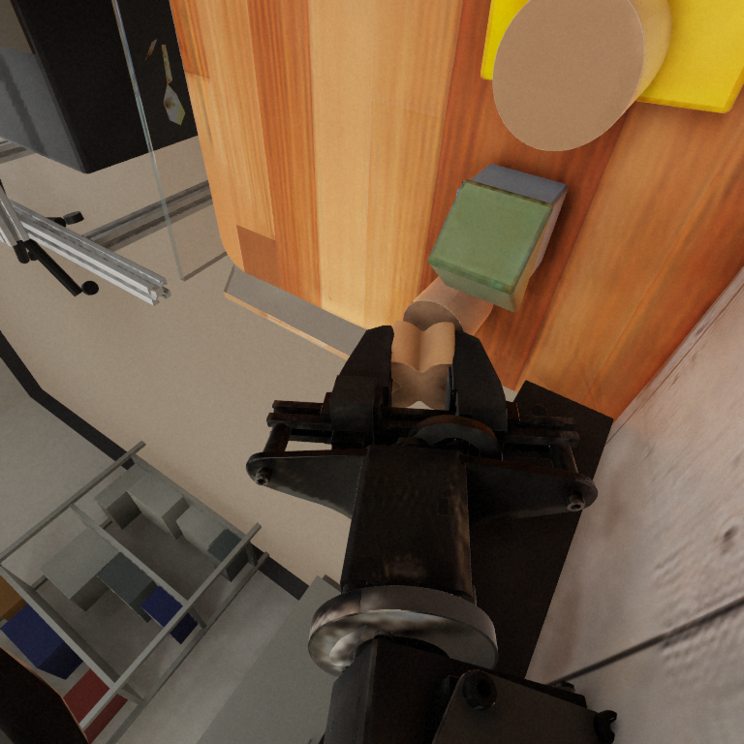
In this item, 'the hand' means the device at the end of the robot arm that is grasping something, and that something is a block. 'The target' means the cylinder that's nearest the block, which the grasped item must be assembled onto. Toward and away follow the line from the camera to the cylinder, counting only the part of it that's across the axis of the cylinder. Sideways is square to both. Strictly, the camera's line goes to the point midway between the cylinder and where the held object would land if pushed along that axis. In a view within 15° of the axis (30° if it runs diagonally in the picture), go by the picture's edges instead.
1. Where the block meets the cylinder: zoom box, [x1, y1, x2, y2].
[350, 260, 500, 410]
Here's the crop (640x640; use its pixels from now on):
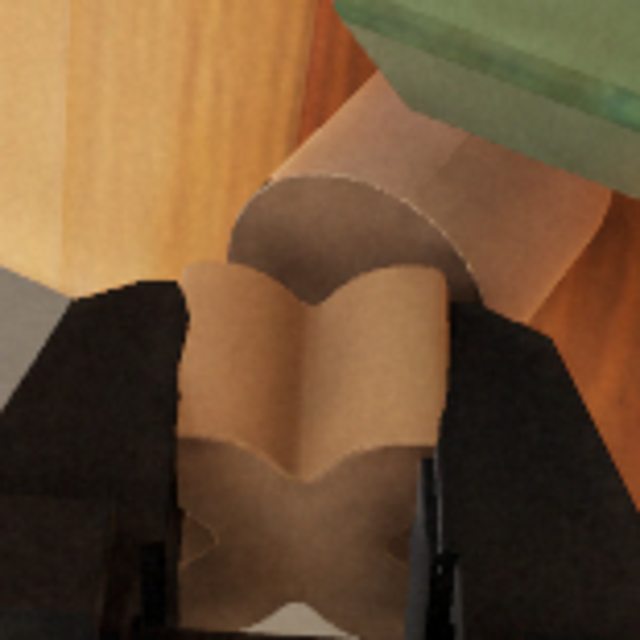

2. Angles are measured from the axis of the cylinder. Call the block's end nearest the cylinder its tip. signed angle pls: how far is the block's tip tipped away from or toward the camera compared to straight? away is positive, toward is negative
+14°

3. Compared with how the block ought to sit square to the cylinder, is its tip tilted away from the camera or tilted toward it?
Away from the camera

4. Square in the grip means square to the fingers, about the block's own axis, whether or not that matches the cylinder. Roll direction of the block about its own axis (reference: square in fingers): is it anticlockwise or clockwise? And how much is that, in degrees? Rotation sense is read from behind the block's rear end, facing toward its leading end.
Anticlockwise, 1°

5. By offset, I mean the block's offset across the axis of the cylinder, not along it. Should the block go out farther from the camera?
No

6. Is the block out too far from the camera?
Yes

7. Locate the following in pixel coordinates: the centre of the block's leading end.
[310, 366]

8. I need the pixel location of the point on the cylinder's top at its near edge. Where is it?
[428, 216]

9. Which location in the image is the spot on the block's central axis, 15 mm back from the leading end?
[304, 469]

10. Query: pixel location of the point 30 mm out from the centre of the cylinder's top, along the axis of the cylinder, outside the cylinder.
[195, 484]

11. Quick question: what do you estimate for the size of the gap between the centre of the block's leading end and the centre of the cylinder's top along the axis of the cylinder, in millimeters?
7.7 mm

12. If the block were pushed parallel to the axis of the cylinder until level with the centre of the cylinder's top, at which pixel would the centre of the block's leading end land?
[347, 323]

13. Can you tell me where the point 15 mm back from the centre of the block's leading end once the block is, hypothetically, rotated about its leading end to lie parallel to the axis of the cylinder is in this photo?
[232, 456]
